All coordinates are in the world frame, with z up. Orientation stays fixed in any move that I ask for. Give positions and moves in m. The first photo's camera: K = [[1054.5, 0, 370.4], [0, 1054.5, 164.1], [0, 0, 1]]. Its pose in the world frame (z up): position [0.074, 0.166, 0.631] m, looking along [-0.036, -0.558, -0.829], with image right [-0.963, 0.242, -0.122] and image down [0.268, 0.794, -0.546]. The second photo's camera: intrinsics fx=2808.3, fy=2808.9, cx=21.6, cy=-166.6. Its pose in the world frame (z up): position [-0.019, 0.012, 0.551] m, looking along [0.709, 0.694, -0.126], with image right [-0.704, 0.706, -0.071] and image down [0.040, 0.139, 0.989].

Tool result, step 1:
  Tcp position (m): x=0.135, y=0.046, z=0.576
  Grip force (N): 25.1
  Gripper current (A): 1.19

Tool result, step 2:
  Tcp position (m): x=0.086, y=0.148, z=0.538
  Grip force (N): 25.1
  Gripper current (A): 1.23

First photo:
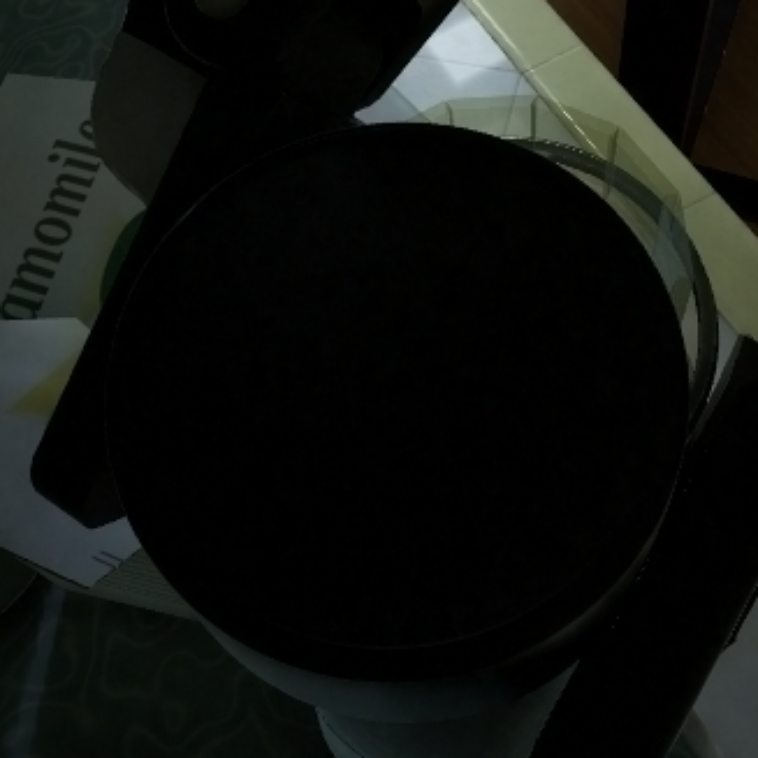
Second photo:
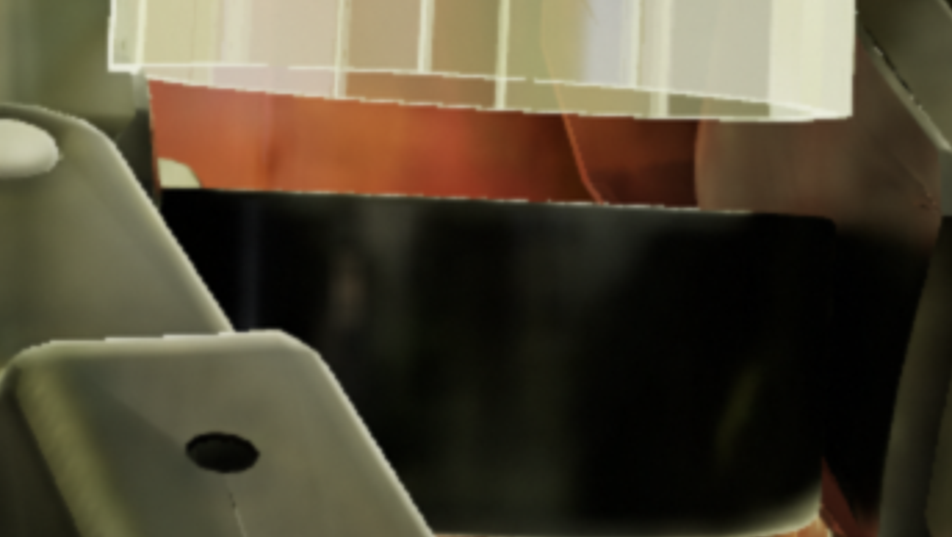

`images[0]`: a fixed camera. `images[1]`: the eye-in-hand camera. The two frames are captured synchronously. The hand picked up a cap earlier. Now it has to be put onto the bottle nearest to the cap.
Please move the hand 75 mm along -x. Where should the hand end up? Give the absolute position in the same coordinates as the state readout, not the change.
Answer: x=0.011, y=0.148, z=0.538
